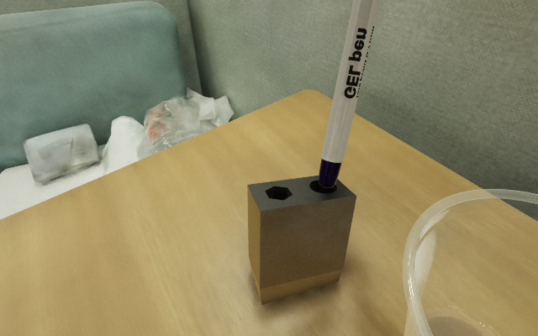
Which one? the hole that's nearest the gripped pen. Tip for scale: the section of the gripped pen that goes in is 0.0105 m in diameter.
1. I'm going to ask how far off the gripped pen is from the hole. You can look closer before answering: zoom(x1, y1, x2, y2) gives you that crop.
zoom(280, 110, 390, 220)
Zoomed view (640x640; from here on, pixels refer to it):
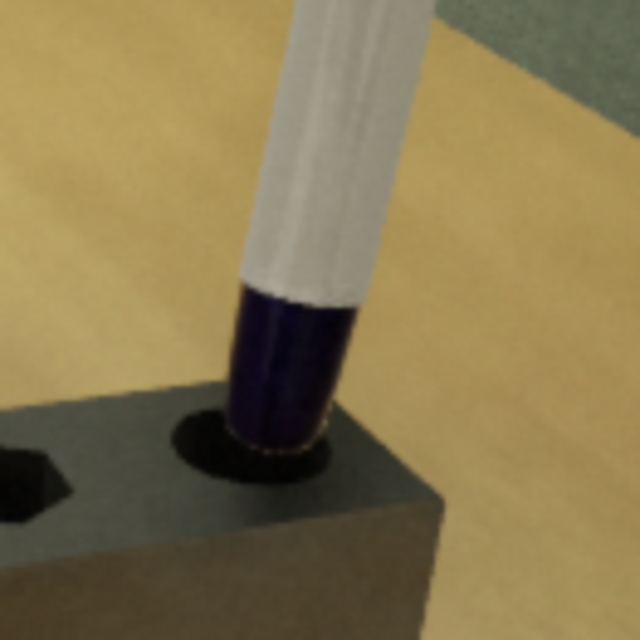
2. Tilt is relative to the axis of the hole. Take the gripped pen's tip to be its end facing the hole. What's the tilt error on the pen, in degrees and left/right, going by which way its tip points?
5.1° left
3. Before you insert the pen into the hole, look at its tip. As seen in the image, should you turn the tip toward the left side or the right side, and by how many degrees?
The right side, 5.1 degrees
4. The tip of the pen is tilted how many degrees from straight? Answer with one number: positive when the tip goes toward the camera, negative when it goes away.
+7.5°
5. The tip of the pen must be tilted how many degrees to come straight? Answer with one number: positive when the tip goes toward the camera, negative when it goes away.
-7.5°
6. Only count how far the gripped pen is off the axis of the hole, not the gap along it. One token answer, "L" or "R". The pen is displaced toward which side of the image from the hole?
R
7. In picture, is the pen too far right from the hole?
Yes
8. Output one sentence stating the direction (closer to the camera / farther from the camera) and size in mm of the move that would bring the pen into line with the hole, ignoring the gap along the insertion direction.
Move it 4.1 mm farther from the camera.
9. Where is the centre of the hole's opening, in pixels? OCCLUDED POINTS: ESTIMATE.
[250, 444]
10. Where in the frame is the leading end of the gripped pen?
[266, 445]
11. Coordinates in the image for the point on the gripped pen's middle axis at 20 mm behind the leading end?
[317, 221]
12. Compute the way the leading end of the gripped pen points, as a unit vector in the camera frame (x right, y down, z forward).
[-0.14, 0.93, 0.34]
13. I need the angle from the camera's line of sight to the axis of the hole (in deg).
61.2
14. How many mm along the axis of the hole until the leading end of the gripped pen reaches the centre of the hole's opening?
2.4 mm
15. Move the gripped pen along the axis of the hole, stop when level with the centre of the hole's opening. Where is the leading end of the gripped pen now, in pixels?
[263, 469]
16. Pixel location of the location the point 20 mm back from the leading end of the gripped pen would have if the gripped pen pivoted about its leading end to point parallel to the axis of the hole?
[294, 227]
